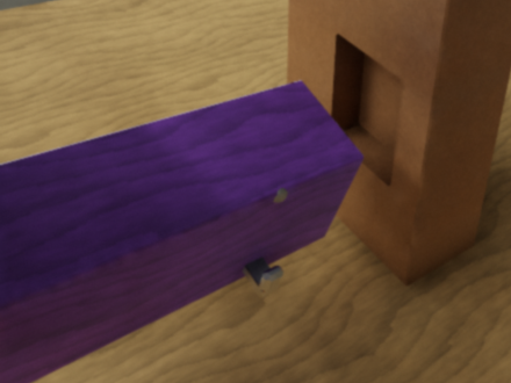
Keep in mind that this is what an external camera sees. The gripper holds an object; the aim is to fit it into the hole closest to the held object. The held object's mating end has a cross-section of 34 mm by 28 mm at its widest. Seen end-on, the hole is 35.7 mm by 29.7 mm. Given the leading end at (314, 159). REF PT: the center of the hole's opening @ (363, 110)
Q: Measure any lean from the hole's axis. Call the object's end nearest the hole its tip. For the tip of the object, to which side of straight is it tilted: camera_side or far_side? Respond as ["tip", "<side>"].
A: ["tip", "far_side"]

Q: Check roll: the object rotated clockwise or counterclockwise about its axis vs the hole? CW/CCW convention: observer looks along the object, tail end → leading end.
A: Clockwise

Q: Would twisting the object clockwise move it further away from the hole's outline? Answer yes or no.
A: Yes

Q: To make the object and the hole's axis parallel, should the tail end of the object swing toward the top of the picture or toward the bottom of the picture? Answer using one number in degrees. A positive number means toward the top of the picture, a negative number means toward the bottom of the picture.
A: -1

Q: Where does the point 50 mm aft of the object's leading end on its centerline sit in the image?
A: (121, 234)

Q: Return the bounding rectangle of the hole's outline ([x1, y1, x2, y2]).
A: [330, 32, 403, 187]

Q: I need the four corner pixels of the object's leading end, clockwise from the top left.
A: (302, 77), (366, 156), (325, 237), (270, 162)

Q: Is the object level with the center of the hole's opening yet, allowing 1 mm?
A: No

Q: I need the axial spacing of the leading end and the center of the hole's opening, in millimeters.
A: 19.9 mm

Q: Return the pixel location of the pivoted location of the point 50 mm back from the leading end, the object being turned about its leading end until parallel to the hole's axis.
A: (116, 240)

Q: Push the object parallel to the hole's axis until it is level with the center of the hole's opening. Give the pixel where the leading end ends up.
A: (374, 135)
